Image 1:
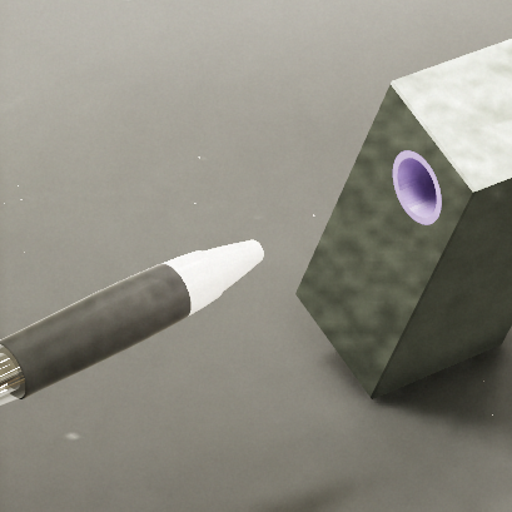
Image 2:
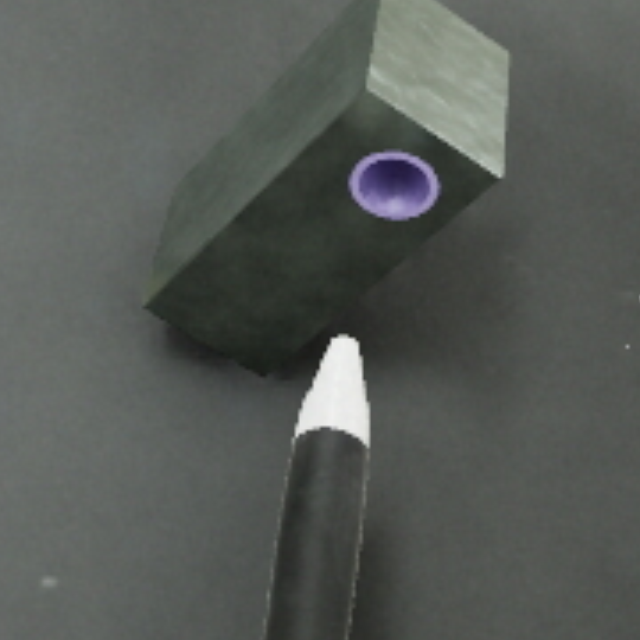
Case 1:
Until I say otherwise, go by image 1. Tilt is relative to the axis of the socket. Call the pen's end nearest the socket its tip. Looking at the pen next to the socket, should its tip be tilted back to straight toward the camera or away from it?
Its tip should be tilted back away from the camera.

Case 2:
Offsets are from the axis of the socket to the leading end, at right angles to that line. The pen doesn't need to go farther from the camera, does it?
No, it doesn't.

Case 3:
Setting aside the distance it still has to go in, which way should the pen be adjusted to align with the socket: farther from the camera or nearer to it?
Nearer

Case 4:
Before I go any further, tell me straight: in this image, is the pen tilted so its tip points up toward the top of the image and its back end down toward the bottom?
Yes
